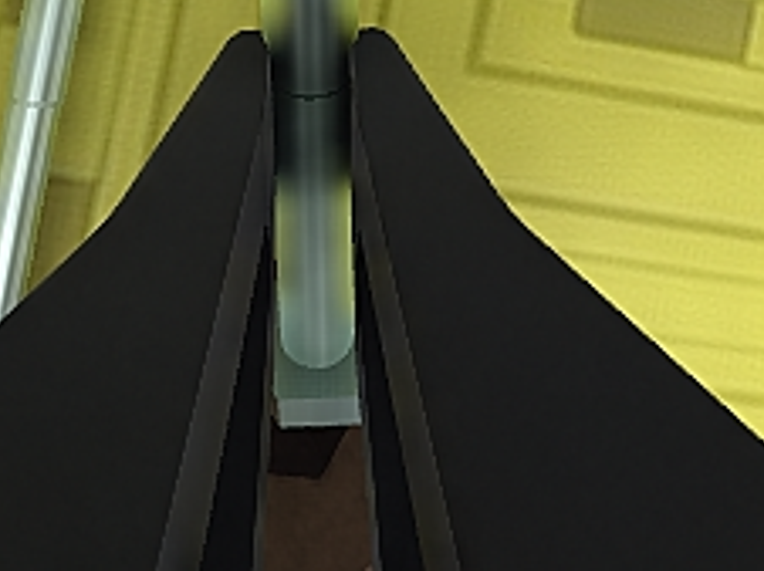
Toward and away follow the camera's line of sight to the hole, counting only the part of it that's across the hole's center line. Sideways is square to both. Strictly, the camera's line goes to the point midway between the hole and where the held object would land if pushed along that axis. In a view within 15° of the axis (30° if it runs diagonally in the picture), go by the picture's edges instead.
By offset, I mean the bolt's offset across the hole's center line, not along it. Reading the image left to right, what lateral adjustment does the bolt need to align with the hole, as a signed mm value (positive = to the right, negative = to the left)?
-1.9 mm

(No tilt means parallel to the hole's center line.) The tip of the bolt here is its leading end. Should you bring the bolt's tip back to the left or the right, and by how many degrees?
The left, 14.3°

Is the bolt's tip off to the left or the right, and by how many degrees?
The right, 14.3°

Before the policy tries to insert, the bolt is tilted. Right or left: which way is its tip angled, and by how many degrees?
Right, 14.3 degrees

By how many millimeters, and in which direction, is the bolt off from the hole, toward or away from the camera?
1.3 mm toward the camera

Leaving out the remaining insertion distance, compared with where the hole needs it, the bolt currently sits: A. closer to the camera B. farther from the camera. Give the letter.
A
